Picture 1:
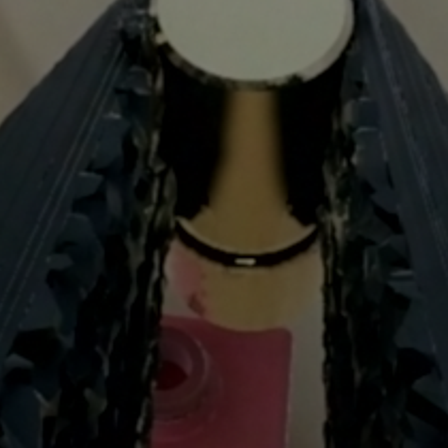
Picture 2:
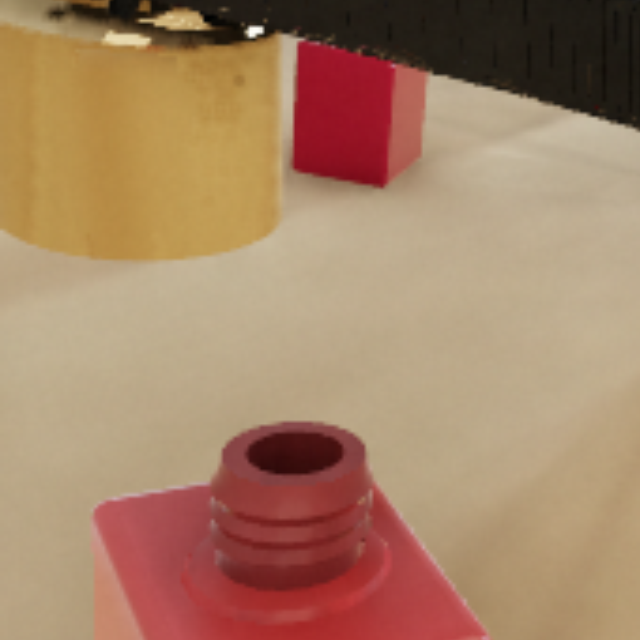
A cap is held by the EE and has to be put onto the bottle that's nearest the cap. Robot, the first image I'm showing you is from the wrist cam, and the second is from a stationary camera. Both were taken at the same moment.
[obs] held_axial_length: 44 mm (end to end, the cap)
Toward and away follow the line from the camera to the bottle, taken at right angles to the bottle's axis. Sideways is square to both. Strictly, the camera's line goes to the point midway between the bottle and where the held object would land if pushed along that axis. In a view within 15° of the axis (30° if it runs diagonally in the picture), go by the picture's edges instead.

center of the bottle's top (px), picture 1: (161, 364)
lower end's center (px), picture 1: (248, 257)
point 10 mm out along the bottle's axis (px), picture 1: (160, 339)
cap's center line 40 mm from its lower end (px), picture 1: (250, 33)
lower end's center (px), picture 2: (145, 207)
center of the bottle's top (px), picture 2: (296, 452)
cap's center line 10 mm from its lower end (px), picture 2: (136, 76)
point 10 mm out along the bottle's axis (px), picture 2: (301, 340)
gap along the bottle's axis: 17.8 mm
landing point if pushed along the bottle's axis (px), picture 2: (147, 419)
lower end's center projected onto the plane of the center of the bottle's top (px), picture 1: (239, 311)

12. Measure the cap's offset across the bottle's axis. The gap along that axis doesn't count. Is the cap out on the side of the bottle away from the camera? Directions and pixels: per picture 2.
Yes

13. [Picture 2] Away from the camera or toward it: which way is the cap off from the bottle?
away

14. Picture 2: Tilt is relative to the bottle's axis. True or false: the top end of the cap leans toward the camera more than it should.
True

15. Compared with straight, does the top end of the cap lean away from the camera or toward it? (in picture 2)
toward
